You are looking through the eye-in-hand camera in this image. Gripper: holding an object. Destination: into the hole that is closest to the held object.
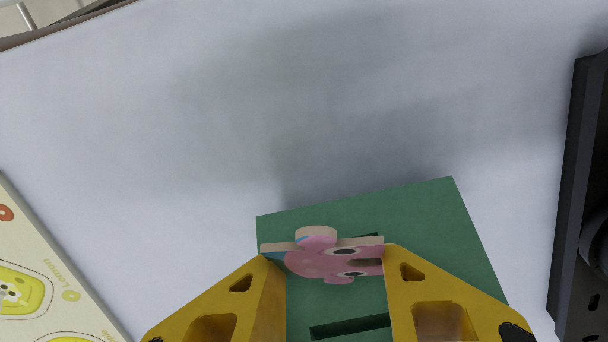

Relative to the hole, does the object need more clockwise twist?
No.

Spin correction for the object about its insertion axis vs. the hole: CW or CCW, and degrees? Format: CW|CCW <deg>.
CCW 8.6

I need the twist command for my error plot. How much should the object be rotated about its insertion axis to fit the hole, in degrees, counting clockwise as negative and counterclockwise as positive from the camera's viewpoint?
8.6°

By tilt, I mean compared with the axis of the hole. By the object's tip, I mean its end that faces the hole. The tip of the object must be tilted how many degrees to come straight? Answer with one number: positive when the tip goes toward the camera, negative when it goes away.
+11.5°

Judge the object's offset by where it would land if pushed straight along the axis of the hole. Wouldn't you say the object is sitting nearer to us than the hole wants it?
No
